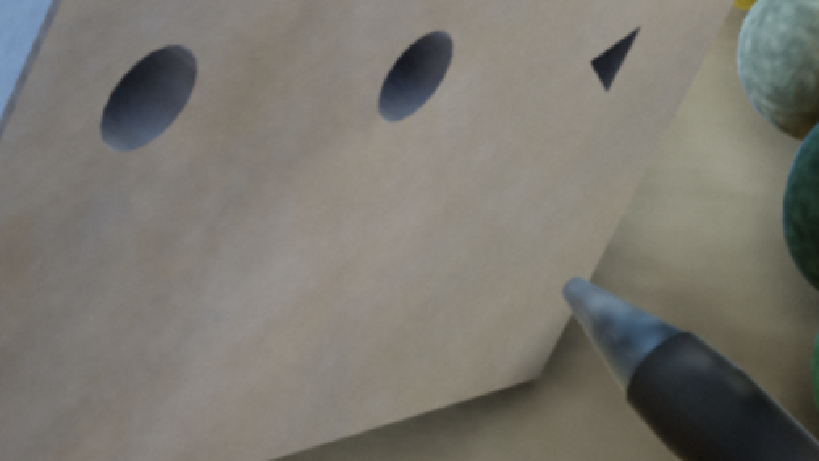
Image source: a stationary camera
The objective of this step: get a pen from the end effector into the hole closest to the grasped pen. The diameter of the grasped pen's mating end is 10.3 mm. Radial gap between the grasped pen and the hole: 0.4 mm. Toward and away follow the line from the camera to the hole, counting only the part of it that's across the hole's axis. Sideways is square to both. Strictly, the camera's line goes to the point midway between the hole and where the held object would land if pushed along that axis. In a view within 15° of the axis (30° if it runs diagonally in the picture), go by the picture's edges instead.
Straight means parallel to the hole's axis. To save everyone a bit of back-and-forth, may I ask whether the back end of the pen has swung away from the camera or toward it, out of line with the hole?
Toward
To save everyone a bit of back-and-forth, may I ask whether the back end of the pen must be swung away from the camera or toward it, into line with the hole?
Away
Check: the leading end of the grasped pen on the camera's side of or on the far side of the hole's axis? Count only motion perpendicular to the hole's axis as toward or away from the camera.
camera's side
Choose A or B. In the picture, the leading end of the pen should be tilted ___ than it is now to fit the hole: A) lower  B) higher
A
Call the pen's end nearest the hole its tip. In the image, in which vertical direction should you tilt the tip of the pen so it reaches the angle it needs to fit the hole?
Down
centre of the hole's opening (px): [416, 76]
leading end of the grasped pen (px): [569, 285]
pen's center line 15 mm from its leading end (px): [674, 380]
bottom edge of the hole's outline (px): [383, 120]
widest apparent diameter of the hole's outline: 107 px
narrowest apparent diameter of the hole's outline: 49 px
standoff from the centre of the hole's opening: 30.0 mm
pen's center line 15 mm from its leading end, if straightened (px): [686, 371]
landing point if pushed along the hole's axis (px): [350, 124]
